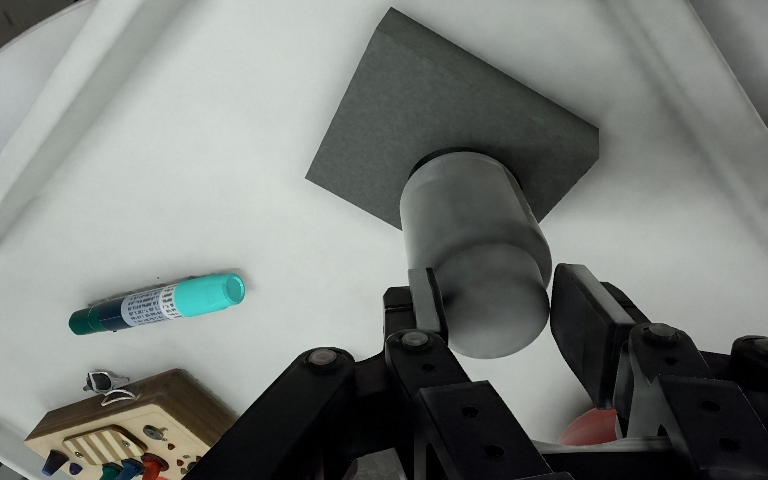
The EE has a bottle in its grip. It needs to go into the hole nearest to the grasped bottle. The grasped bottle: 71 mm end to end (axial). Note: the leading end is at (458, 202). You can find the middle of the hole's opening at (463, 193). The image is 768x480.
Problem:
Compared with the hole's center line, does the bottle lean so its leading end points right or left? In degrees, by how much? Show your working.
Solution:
Leading end at (458, 202)
50 mm back along its center line: (481, 274)
If it were straight, that would be at (432, 297)
The difference has a component of 41.1 px right
At about 3.3 px/mm, that's 41.1 / 3.3 = 12.5 mm
Its rear end leans asin(12.5 / 50) = 14° that way, so its leading end points left
Answer: left, 14 degrees
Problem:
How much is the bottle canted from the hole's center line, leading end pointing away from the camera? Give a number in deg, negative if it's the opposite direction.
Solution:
14
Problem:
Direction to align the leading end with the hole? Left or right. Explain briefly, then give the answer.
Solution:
Leading end at (458, 202), hole at (463, 193)
Gap along the axis ≈ 10.3 mm
Pushed straight in, it lands at (462, 186)
Its miss has a component of 2.7 px left
Scale that way ≈ 2.6 px/mm
Offset = 2.7 / 2.6 = 1.0 mm
Answer: right
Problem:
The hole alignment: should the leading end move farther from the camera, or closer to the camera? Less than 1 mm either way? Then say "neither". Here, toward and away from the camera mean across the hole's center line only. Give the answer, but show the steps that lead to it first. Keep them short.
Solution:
Leading end at (458, 202), hole at (463, 193)
Gap along the axis ≈ 10.3 mm
Pushed straight in, it lands at (462, 186)
Its miss has a component of 6.8 px closer to the camera
Scale that way ≈ 2.1 px/mm
Offset = 6.8 / 2.1 = 3.2 mm
Answer: farther
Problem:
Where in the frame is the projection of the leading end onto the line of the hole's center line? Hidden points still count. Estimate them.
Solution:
(459, 209)
